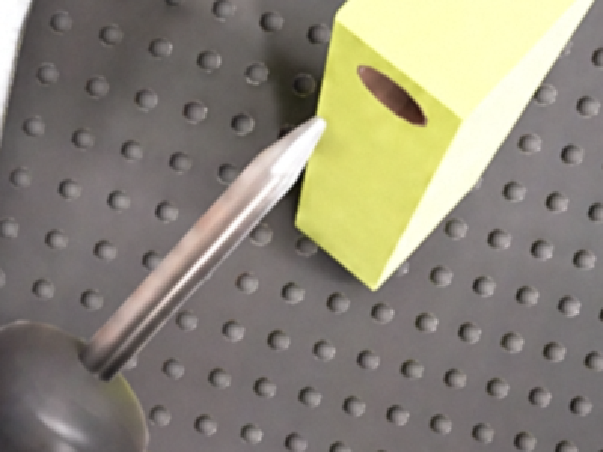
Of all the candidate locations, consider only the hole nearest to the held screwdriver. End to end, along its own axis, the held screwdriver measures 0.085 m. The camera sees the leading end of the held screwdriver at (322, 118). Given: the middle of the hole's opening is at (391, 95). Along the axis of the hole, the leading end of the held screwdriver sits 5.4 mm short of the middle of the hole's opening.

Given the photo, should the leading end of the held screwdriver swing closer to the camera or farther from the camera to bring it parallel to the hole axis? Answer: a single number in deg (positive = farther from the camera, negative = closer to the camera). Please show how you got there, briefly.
If it were straight, the held screwdriver would be seen about 76° from end-on
It's seen about 96° from end-on
Its tail end leans 96 - 76 = 20° farther from the camera, so its leading end points closer to the camera
Answer: 20
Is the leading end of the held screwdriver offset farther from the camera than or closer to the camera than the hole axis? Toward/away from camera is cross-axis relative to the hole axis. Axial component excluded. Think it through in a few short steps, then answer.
Leading end at (322, 118), hole at (391, 95)
Gap along the axis ≈ 5.4 mm
Pushed straight in, it lands at (357, 80)
Its miss has a component of 10.1 px farther from the camera
Scale that way ≈ 2.78 px/mm
Offset = 10.1 / 2.78 = 3.6 mm
Answer: Farther
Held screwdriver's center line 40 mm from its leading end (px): (79, 384)
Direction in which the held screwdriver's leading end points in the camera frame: [0.60, -0.70, -0.38]
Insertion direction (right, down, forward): [0.68, -0.74, -0.04]
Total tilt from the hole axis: 20°
